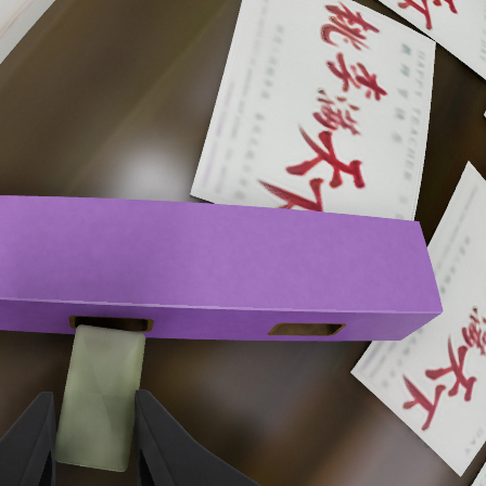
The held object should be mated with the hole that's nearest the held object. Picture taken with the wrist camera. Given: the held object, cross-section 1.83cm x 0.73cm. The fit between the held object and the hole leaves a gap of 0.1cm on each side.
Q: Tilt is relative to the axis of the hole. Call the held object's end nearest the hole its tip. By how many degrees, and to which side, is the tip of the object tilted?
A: 6° to the right

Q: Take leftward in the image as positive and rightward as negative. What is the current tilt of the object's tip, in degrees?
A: -6°

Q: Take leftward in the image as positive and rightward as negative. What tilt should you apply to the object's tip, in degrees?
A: 6°

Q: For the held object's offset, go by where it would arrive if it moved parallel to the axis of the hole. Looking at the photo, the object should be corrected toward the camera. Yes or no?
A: No

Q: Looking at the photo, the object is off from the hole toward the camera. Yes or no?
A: Yes
